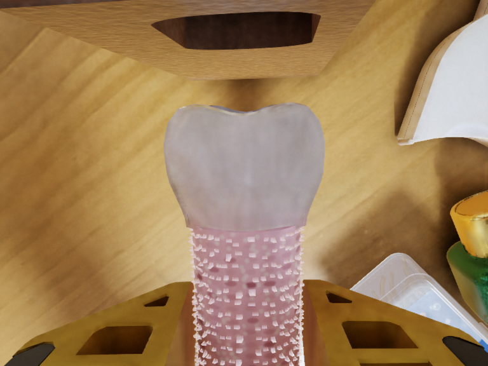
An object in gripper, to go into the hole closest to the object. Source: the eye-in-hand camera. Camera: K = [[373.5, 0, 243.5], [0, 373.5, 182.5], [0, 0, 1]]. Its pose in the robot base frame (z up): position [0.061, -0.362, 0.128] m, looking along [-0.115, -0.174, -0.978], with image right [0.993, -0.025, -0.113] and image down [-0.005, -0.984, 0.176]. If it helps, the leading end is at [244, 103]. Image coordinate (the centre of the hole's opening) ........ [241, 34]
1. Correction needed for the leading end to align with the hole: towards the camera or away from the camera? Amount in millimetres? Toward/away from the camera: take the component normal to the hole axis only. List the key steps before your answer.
Leading end at [244, 103], hole at [241, 34]
Gap along the axis ≈ 13.6 mm
Pushed straight in, it lands at [242, 32]
Its miss has a component of 2.0 px towards the camera
Scale that way ≈ 1.11 px/mm
Offset = 2.0 / 1.11 = 1.8 mm
So: 1.8 mm away

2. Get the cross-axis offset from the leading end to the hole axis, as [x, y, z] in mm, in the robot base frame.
[-0.5, 0.0, -1.7]

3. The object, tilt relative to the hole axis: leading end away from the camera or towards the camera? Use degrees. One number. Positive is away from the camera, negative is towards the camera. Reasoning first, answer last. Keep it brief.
Leading end at [244, 103]
50 mm back along its center line: [248, 327]
If it were straight, that would be at [250, 330]
The difference has a component of 2.8 px away from the camera
At about 2.47 px/mm, that's 2.8 / 2.47 = 1.1 mm
Its back end leans asin(1.1 / 50) = 1° that way, so its leading end points towards the camera
So: -1

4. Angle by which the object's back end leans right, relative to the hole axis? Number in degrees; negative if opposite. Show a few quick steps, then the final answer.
Leading end at [244, 103]
50 mm back along its center line: [248, 327]
If it were straight, that would be at [250, 330]
The difference has a component of 1.4 px left
At about 4.41 px/mm, that's 1.4 / 4.41 = 0.3 mm
Its back end leans asin(0.3 / 50) = 0° that way
So: 0

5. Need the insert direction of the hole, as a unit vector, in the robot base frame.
[0.00, 1.00, 0.00]

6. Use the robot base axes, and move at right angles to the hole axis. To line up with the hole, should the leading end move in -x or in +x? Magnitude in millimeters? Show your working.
Move right ≈ -0.3 mm, along [0.99, 0.00, -0.11]
Move away from the camera ≈ 1.8 mm, along [-0.11, 0.00, -0.99]
x: -0.3 × 0.99 + 1.8 × -0.11 = -0.5 mm
So: 0.5 mm -x

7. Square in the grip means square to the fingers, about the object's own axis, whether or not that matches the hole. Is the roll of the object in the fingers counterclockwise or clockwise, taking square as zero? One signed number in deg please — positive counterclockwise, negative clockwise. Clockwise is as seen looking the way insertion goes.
1

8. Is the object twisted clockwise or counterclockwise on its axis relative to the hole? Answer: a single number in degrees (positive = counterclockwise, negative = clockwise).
-5

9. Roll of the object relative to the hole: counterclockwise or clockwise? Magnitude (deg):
5° clockwise
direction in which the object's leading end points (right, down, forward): [-0.02, -0.98, -0.20]
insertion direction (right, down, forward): [-0.03, -0.98, -0.17]
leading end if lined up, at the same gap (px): [243, 104]
